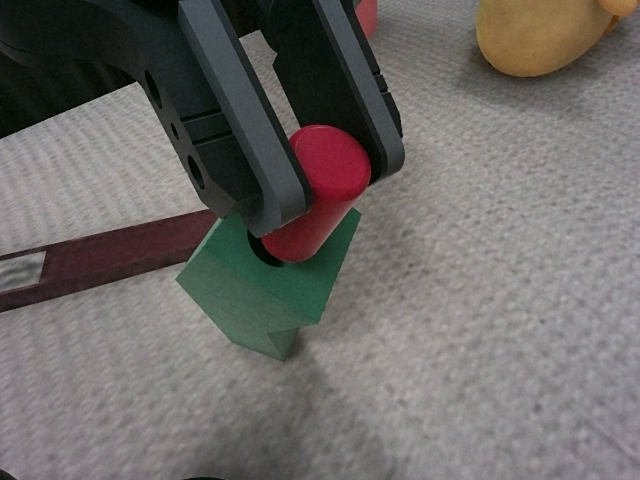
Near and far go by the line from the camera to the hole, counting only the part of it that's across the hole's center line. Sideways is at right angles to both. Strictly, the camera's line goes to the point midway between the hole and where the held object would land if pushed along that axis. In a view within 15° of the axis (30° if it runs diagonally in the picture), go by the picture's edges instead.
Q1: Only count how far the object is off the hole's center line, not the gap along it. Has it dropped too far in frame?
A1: Yes
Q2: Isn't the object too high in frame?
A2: No
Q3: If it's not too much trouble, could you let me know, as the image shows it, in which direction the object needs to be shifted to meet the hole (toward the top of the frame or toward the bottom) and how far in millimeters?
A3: Toward the top of the frame, 2 mm
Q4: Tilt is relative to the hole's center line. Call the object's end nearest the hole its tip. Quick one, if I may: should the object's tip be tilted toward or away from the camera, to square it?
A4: Toward
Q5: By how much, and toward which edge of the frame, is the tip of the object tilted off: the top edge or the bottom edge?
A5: 13° toward the bottom edge
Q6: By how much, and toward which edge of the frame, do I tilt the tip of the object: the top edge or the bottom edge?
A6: 13° toward the top edge
